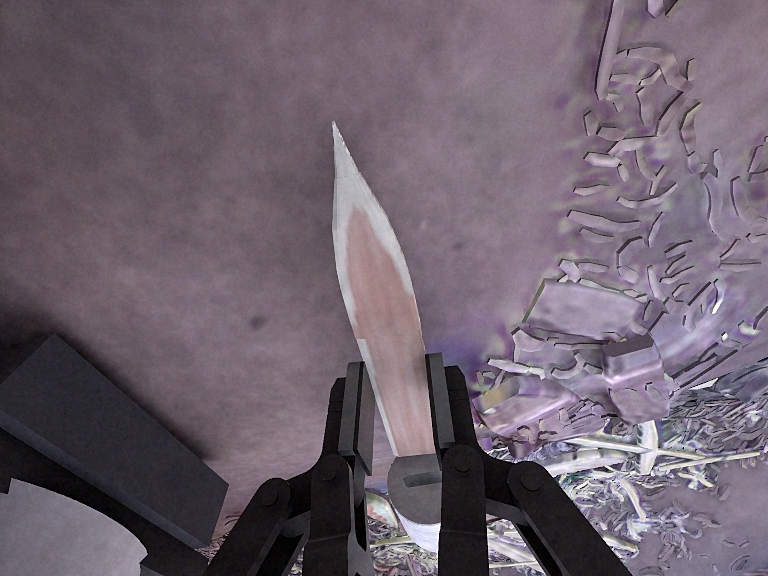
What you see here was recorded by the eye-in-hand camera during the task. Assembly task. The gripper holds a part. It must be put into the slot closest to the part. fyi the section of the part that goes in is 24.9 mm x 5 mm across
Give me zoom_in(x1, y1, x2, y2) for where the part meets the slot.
zoom_in(340, 320, 560, 540)
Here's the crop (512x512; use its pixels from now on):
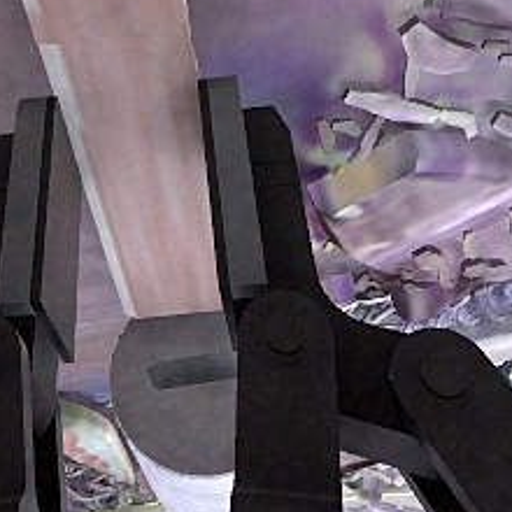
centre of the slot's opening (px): [204, 368]
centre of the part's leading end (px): [183, 302]
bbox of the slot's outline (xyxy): [146, 348, 264, 389]
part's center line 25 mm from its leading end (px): [163, 224]
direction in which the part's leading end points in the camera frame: [0.20, 0.83, 0.52]
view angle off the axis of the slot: 28 deg
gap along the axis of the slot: 19 mm
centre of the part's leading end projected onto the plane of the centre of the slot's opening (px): [200, 348]
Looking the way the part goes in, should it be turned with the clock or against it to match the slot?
Against it
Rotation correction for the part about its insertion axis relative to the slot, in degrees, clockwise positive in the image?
-2
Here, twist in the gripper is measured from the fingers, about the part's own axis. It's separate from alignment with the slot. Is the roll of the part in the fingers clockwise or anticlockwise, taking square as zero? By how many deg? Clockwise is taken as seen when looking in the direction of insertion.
1 deg anticlockwise
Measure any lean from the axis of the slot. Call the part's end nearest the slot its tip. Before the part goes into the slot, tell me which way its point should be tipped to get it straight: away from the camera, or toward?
Away
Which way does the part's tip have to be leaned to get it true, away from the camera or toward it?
Away
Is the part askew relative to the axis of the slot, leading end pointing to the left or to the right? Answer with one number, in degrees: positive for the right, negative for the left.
-4
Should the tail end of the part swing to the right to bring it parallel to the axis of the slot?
no
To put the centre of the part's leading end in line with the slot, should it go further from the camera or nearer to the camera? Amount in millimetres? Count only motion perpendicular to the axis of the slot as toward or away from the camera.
4 mm nearer
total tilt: 5 deg
